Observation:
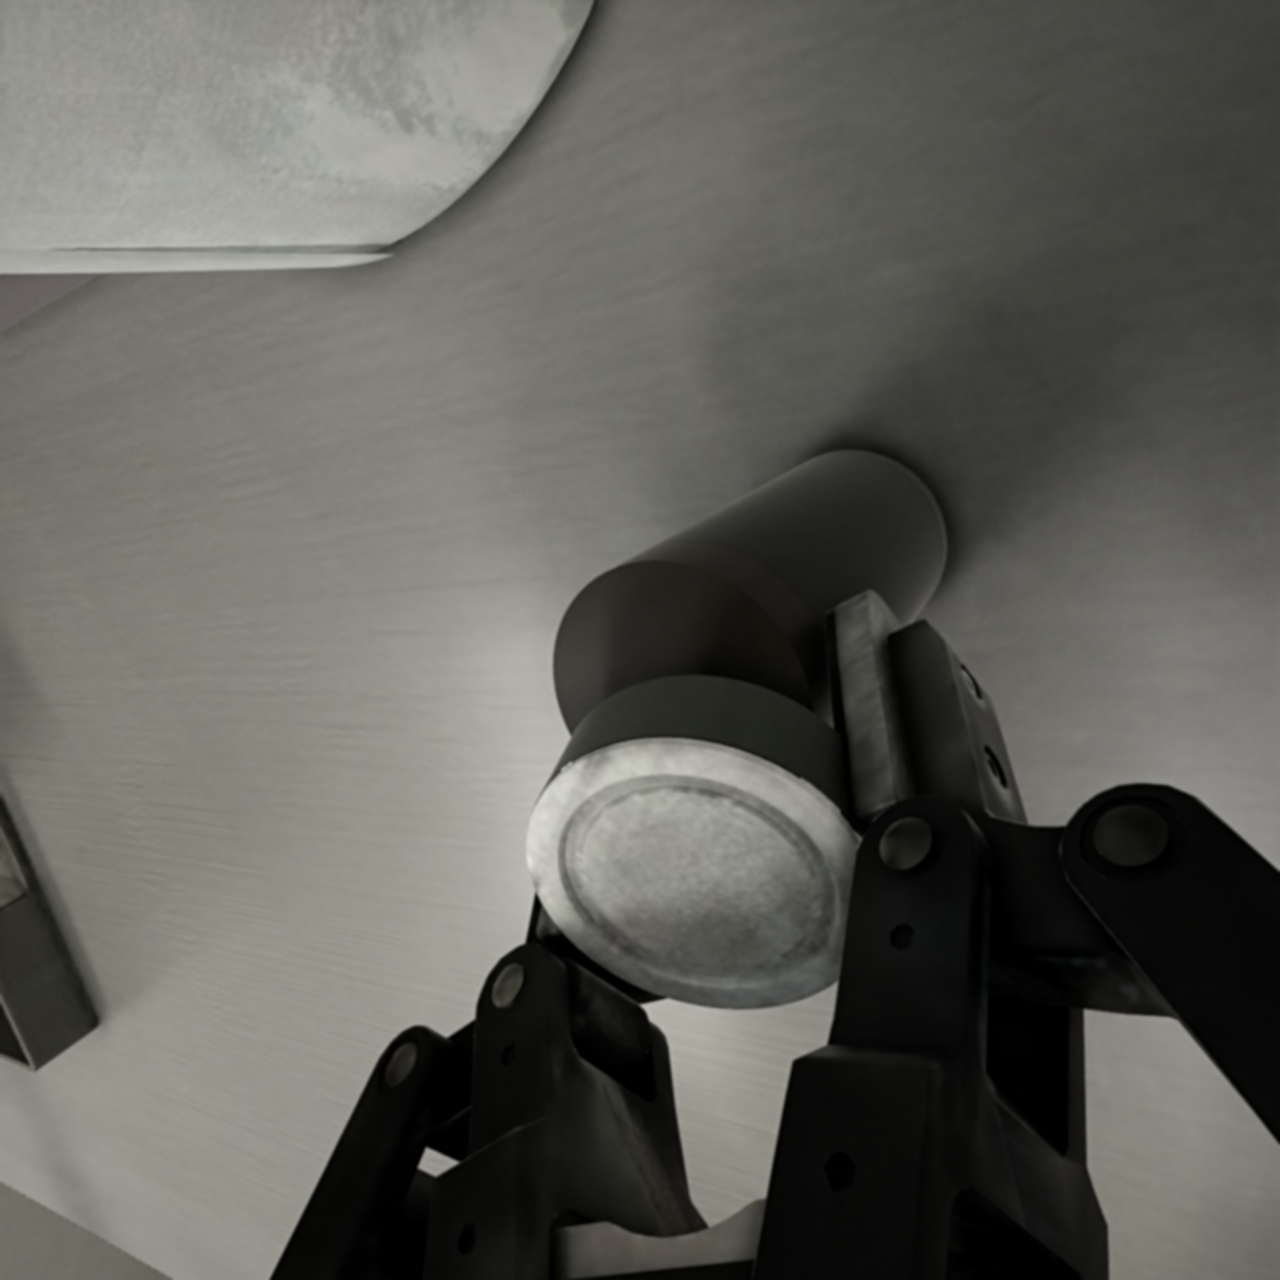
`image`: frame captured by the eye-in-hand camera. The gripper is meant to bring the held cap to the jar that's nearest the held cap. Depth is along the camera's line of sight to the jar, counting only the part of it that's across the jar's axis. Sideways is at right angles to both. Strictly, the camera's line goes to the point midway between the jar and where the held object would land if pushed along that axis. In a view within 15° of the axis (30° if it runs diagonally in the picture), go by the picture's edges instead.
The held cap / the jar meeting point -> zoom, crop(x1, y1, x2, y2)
crop(440, 350, 1130, 1040)
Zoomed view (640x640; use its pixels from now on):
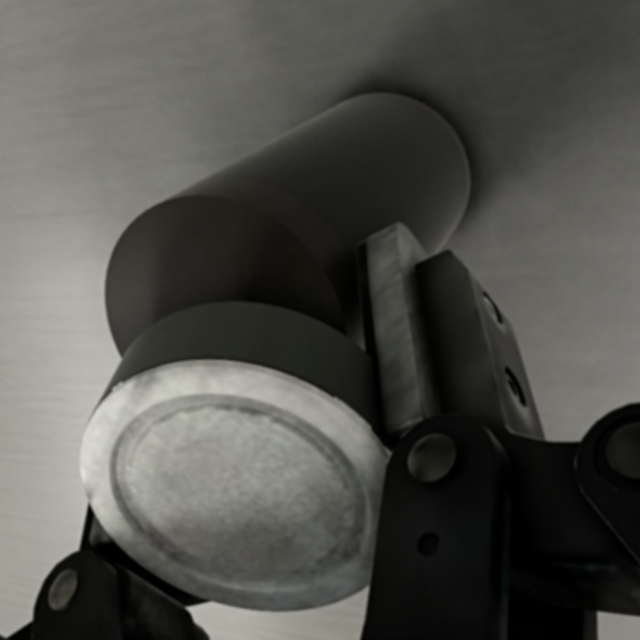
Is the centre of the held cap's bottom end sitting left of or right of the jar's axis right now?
Right
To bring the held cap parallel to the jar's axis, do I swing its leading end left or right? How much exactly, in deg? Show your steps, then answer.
Leading end at [254, 429]
10 mm back along its center line: [239, 482]
If it were straight, that would be at [221, 469]
The difference has a component of 22.1 px right
At about 8.17 px/mm, that's 22.1 / 8.17 = 2.7 mm
Its tail end leans asin(2.7 / 10) = 16° that way, so its leading end points left
Final answer: Right, 16°
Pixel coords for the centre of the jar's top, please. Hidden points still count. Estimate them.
[217, 325]
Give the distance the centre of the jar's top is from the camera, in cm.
12.5 cm
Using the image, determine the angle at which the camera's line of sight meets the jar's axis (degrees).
36°
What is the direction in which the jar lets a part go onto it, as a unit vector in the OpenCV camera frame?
[0.48, -0.34, 0.81]
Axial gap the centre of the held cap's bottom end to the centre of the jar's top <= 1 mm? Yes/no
No
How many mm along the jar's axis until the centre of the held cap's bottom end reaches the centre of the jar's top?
12.6 mm
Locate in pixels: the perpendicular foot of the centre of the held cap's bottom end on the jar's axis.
[176, 361]
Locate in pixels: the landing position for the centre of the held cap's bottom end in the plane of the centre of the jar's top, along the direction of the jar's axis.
[289, 387]
